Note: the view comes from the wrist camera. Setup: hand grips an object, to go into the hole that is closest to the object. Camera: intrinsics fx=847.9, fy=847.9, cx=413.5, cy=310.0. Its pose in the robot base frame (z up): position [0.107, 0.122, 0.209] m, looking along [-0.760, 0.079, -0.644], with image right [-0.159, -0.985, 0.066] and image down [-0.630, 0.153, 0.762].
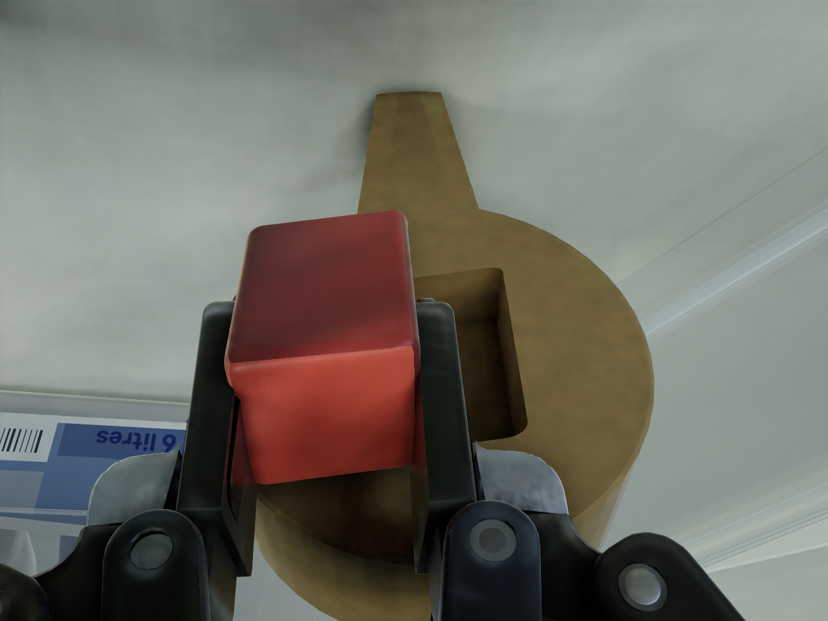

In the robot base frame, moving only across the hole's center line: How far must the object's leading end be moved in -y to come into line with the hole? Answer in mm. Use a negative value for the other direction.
17.1
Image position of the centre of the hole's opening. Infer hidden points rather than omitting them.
(430, 353)
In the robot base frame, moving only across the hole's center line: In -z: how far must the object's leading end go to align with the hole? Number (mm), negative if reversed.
13.8
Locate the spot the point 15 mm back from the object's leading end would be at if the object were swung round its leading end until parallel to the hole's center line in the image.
(331, 350)
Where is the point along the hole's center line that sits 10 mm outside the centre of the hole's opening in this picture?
(430, 319)
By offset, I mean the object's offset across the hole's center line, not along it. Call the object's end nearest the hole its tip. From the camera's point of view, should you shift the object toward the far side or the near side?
The far side
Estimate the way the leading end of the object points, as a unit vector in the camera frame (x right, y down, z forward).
[0.02, 0.78, 0.63]
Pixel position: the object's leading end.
(338, 402)
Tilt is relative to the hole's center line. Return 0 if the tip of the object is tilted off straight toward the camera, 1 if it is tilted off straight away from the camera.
0
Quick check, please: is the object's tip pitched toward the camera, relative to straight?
Yes
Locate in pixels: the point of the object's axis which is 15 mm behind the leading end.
(331, 337)
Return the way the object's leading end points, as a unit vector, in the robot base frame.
[-0.97, 0.15, 0.19]
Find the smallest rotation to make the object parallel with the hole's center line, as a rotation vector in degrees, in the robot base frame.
[-2, -11, 0]
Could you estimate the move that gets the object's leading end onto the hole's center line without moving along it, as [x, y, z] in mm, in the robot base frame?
[-2.7, -17.1, -13.8]
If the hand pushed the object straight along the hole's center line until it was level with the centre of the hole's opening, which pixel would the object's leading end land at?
(340, 419)
